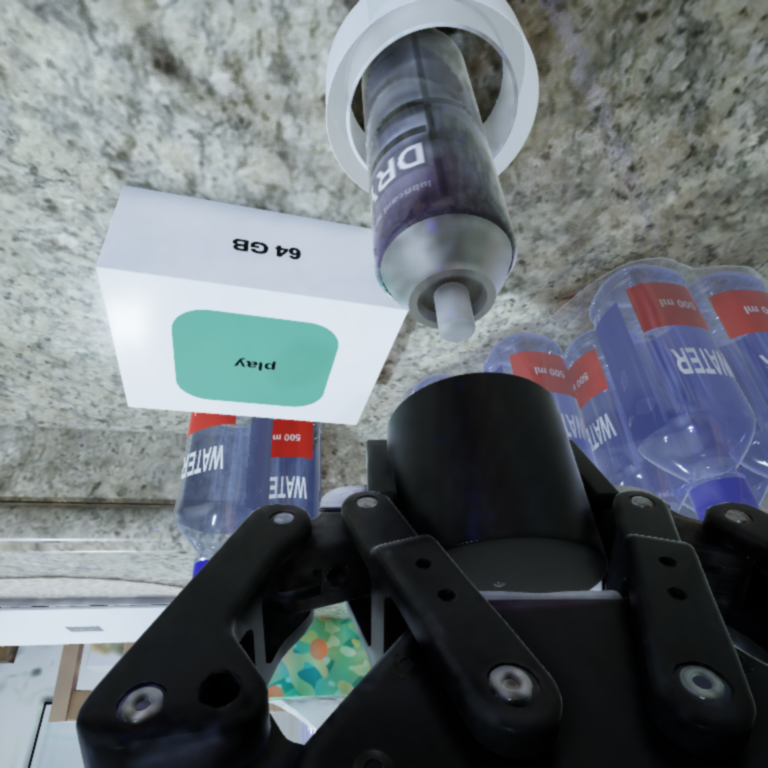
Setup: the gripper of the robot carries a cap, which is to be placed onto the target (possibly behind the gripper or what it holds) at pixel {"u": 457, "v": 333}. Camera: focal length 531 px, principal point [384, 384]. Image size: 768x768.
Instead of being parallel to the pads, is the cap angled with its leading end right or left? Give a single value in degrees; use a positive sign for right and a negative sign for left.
-1

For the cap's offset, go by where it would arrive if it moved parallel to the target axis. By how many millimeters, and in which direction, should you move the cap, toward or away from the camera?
4.9 mm toward the camera

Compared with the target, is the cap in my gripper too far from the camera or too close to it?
It's too far from the camera.

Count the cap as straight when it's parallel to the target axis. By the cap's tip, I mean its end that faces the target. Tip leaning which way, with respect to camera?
Away from the camera.

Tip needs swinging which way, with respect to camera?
Toward the camera.
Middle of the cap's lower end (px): [471, 429]
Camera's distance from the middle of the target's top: 17.6 cm
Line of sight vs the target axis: 52°
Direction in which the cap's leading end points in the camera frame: [-0.04, -0.75, 0.66]
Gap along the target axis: 33.2 mm
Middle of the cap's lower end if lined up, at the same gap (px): [473, 421]
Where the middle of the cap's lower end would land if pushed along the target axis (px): [456, 342]
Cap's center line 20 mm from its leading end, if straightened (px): [482, 492]
